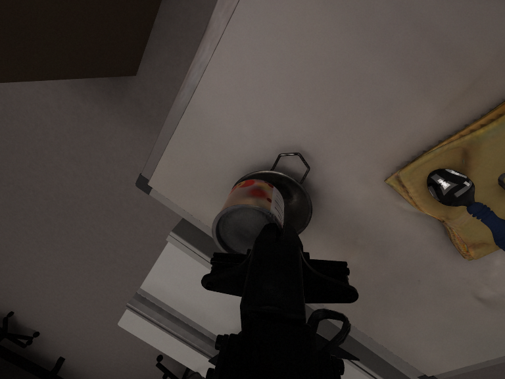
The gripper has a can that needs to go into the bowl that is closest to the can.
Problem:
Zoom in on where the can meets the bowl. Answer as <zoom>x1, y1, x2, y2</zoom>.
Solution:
<zoom>160, 90, 330, 260</zoom>
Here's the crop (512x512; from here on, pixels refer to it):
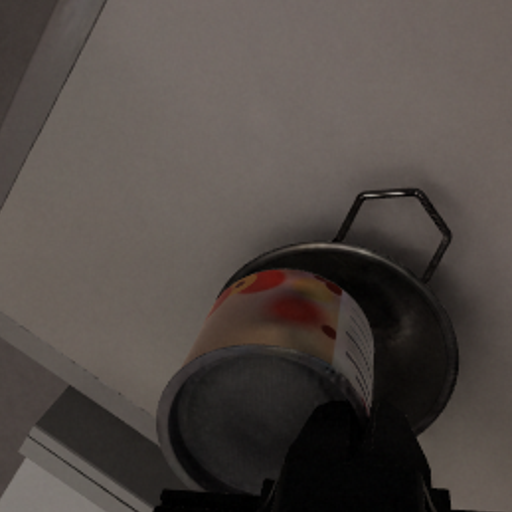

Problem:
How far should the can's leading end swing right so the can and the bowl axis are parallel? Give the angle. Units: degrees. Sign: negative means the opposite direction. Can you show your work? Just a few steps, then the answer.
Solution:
Leading end at [288, 345]
50 mm back along its center line: [266, 428]
If it were straight, that would be at [257, 429]
The difference has a component of 8.5 px right
At about 3.22 px/mm, that's 8.5 / 3.22 = 2.6 mm
Its tail end leans asin(2.6 / 50) = 3° that way, so its leading end points left
=> 3

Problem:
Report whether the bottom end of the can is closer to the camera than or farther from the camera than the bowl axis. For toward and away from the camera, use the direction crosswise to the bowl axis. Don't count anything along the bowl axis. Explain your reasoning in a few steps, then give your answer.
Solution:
Leading end at [288, 345], bowl at [327, 359]
Gap along the axis ≈ 10.0 mm
Pushed straight in, it lands at [293, 331]
Its miss has a component of 16.3 px closer to the camera
Scale that way ≈ 2.16 px/mm
Offset = 16.3 / 2.16 = 7.5 mm
=> Closer

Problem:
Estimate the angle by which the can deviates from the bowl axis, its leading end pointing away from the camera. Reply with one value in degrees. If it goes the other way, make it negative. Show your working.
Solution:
If it were straight, the can would be seen about 34° from end-on
It's seen about 32° from end-on
Its tail end leans 34 - 32 = 2° closer to the camera, so its leading end points farther from the camera
=> 2

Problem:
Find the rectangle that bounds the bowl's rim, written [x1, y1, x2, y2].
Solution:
[217, 254, 447, 450]

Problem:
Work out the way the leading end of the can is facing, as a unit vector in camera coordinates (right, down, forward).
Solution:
[0.15, -0.46, 0.88]

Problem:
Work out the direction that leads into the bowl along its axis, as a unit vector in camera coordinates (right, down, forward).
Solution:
[0.20, -0.46, 0.86]
